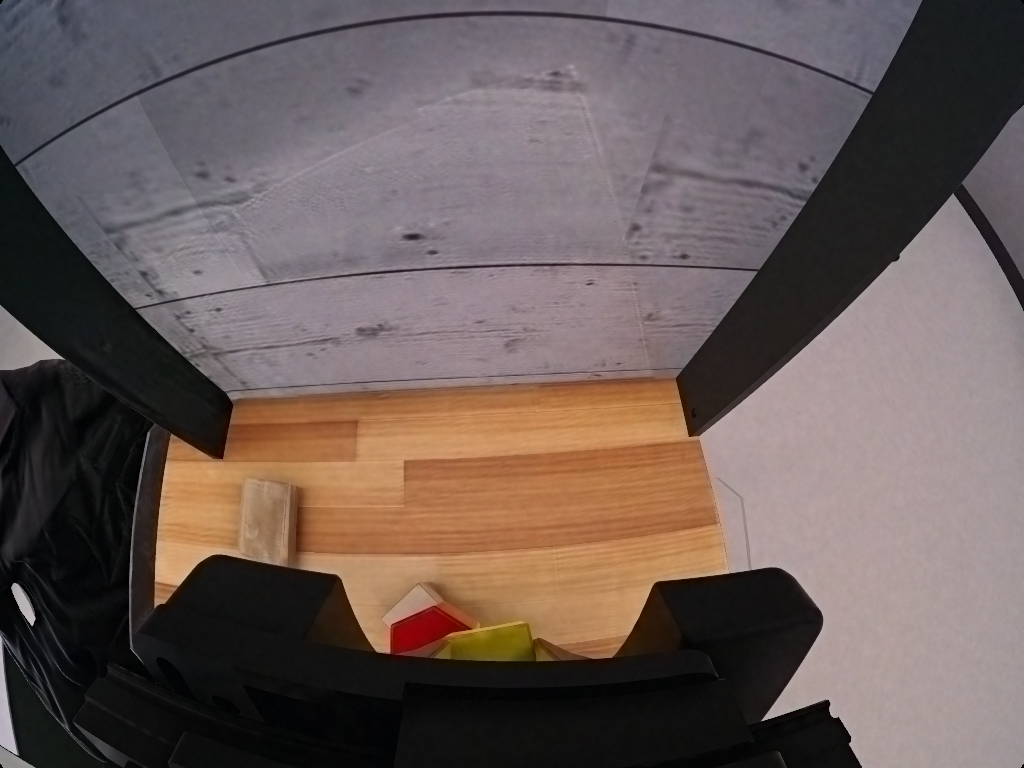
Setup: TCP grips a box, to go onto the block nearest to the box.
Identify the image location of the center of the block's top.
(432, 652)
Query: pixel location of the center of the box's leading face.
(494, 662)
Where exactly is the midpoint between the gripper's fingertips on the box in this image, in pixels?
(489, 646)
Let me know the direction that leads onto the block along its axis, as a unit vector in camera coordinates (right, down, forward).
[-0.04, 0.42, 0.91]
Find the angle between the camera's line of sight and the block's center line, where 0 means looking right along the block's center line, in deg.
13
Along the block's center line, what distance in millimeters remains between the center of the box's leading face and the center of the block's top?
Can't tell exactly from nearly end-on: about 8 to 29 mm. A side view would settle it.
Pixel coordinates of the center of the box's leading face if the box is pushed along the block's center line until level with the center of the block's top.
(494, 654)
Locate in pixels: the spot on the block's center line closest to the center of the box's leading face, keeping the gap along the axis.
(425, 660)
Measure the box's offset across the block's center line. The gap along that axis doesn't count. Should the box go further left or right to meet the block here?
left
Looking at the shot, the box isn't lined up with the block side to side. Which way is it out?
Right
